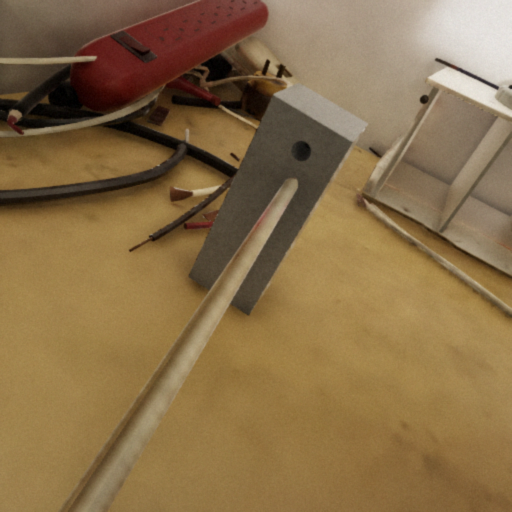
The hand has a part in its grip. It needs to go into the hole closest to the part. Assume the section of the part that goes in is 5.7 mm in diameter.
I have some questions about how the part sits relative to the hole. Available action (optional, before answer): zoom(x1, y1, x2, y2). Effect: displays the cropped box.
zoom(230, 100, 340, 210)
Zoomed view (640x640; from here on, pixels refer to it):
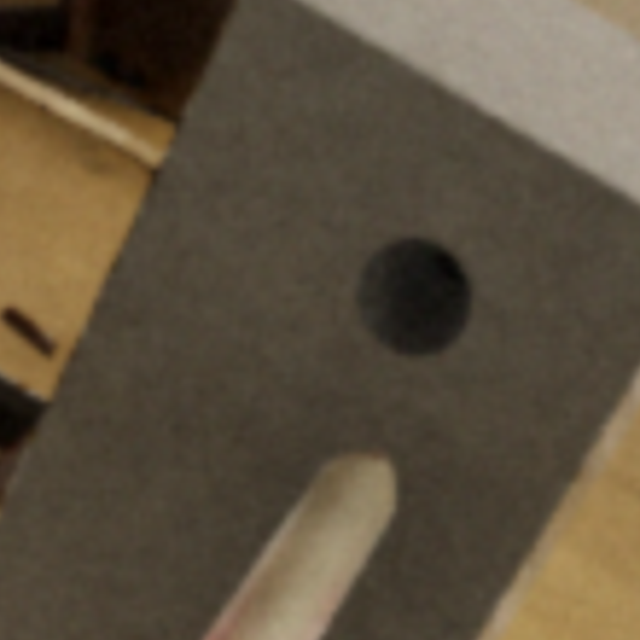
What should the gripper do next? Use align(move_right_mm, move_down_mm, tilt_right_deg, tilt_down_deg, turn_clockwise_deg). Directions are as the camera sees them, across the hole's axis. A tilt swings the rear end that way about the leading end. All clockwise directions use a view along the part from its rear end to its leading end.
align(0.0, -9.6, -6, 0, 0)
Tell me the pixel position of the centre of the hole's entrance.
(413, 298)
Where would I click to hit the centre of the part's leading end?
(376, 460)
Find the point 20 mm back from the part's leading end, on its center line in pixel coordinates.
(318, 553)
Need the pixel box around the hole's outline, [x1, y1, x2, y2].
[357, 239, 470, 356]
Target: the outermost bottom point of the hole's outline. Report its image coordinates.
(410, 357)
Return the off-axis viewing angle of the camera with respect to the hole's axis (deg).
21 degrees
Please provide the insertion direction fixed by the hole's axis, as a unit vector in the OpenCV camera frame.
[0.35, -0.42, 0.83]
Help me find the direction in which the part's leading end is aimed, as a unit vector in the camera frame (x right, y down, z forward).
[0.26, -0.44, 0.86]
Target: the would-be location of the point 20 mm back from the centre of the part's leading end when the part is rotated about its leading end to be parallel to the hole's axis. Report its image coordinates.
(288, 551)
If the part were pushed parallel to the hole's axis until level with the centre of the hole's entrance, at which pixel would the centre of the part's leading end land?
(407, 429)
